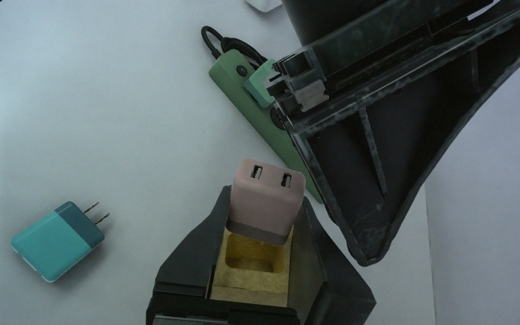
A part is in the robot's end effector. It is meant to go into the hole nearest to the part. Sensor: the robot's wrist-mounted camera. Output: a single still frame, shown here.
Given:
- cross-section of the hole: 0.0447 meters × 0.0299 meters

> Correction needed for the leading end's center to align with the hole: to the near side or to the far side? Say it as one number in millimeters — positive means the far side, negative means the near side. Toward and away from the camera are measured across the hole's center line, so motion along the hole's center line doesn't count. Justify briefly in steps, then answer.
Leading end at [253, 240], hole at [255, 252]
Gap along the axis ≈ 19.8 mm
Pushed straight in, it lands at [248, 255]
Its miss has a component of 4.7 px to the near side
Scale that way ≈ 1.17 px/mm
Offset = 4.7 / 1.17 = 4.0 mm
Final answer: 4.0
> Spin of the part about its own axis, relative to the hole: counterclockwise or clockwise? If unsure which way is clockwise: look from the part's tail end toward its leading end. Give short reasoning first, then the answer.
Across its leading end, its midline runs from [244, 237] to [263, 243]
Matched to the hole, that would run from [243, 238] to [263, 241]
So it's rolled about 11° clockwise
Final answer: Clockwise
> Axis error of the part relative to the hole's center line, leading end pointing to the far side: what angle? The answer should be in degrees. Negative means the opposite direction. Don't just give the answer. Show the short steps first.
Leading end at [253, 240]
50 mm back along its center line: [268, 189]
If it were straight, that would be at [268, 192]
The difference has a component of 2.8 px to the far side
At about 1.19 px/mm, that's 2.8 / 1.19 = 2.4 mm
Its tail end leans asin(2.4 / 50) = 3° that way, so its leading end points to the near side
Final answer: -3
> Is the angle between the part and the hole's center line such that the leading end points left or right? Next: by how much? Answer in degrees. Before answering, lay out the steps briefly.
Leading end at [253, 240]
50 mm back along its center line: [268, 189]
If it were straight, that would be at [268, 192]
The difference has a component of 1.6 px left
At about 1.67 px/mm, that's 1.6 / 1.67 = 1.0 mm
Its tail end leans asin(1.0 / 50) = 1° that way, so its leading end points right
Final answer: Right, 1 degree
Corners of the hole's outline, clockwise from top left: [228, 231], [283, 239], [284, 274], [223, 266]
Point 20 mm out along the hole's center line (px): [260, 237]
